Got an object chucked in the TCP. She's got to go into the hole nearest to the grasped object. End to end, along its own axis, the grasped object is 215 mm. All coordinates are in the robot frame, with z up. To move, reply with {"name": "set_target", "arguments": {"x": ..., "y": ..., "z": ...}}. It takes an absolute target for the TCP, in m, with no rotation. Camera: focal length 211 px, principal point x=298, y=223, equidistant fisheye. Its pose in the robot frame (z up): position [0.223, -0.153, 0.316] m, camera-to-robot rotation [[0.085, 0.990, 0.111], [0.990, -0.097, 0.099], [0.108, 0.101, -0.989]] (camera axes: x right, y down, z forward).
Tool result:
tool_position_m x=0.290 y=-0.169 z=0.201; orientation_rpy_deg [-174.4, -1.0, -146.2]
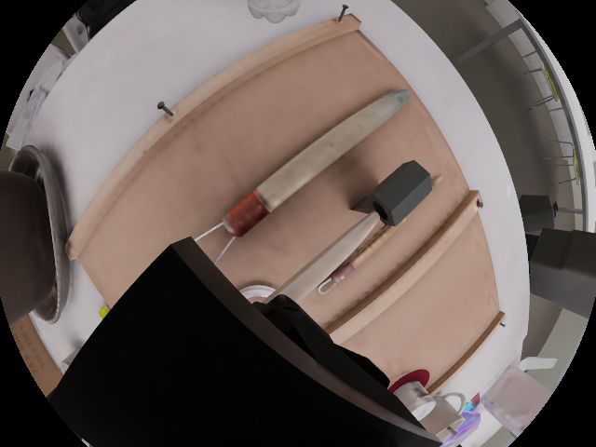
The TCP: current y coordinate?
-0.169 m

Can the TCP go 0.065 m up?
{"name": "set_target", "arguments": {"x": 0.290, "y": -0.169, "z": 0.266}}

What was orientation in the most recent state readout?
[-174.4, -1.0, -146.2]
